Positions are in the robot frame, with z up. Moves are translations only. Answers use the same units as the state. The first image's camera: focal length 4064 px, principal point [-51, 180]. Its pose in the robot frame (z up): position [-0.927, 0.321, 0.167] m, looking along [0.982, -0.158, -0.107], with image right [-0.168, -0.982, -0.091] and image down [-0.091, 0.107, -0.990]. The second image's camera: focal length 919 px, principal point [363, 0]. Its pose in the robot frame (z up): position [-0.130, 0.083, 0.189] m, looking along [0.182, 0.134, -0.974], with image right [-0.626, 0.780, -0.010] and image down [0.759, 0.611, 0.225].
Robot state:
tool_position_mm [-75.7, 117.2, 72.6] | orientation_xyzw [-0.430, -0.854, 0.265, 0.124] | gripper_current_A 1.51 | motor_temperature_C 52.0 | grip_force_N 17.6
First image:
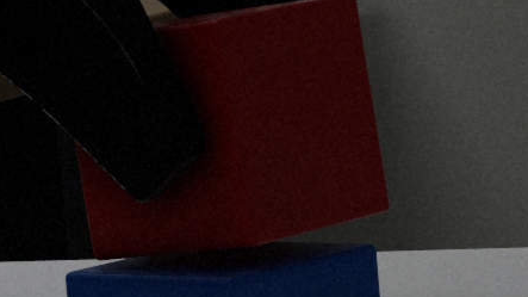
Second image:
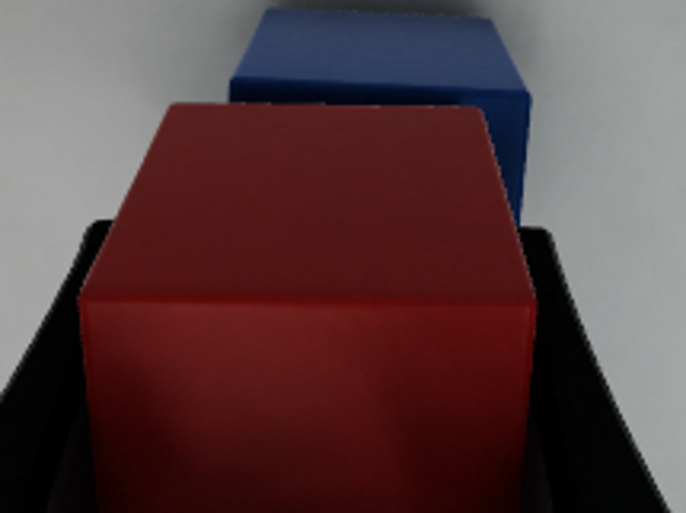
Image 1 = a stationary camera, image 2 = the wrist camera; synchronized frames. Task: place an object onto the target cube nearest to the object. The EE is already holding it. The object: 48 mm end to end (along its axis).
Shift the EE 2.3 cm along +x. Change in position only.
[23.0, 0.0, 0.0]

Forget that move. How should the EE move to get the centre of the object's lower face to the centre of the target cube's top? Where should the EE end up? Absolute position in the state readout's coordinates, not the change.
[-80.0, 123.6, 69.1]
